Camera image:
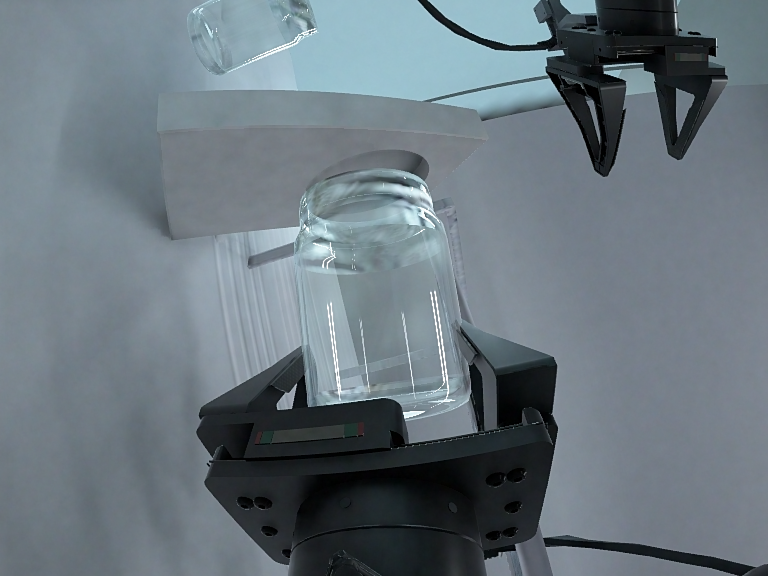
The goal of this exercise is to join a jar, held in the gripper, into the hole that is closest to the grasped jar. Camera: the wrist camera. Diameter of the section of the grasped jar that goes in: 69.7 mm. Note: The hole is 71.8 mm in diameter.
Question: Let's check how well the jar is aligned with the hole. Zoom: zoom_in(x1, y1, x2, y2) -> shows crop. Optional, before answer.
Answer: zoom_in(140, 70, 600, 530)
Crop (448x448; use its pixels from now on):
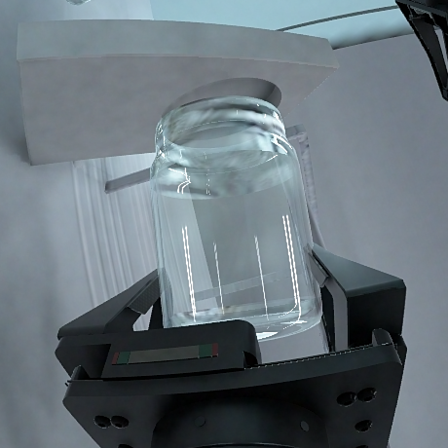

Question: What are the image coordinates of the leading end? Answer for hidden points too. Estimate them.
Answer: (218, 126)

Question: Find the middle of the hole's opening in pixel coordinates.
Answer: (221, 112)

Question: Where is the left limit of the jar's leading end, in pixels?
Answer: (157, 136)

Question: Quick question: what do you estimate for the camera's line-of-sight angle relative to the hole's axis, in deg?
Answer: 64

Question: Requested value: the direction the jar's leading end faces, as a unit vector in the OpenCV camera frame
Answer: [-0.13, -0.97, 0.21]

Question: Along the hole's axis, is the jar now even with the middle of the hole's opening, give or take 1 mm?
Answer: No

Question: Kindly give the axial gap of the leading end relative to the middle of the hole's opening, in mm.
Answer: 11.5

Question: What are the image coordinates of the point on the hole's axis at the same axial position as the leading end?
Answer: (226, 130)

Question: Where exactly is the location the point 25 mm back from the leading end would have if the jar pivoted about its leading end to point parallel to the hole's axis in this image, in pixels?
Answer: (229, 168)

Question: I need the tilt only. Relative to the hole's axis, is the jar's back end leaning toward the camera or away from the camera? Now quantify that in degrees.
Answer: 1° toward

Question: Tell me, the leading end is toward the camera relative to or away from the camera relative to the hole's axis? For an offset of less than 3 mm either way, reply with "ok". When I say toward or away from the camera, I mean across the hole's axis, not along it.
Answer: Toward

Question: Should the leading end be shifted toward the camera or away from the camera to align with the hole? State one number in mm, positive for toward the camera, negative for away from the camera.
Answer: -7.9

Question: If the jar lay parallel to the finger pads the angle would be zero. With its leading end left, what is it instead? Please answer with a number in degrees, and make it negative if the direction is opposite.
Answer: -1

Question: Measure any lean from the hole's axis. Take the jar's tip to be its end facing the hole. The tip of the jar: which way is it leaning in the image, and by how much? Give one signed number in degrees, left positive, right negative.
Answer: -7°

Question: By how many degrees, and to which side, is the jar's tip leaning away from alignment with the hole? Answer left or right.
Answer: 7 degrees, right

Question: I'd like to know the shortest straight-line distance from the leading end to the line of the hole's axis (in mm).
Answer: 8.7
